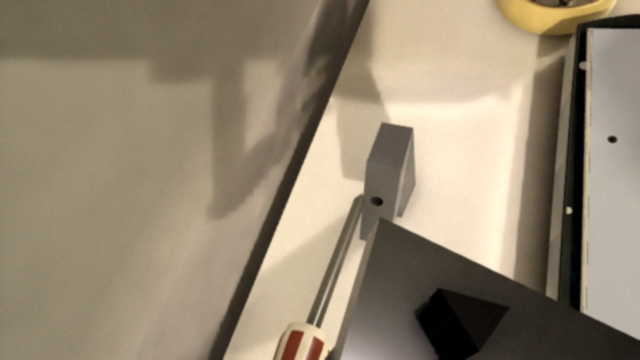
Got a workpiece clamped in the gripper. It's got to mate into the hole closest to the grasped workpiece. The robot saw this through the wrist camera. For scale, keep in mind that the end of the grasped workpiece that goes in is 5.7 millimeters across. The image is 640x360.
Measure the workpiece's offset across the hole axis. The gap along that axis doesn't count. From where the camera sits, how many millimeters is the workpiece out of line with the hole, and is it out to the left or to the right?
8 mm, to the left
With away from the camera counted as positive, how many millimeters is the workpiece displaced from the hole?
-5 mm
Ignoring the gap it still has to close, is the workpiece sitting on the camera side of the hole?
Yes
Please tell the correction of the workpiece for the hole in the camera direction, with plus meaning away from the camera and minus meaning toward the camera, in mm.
+5 mm
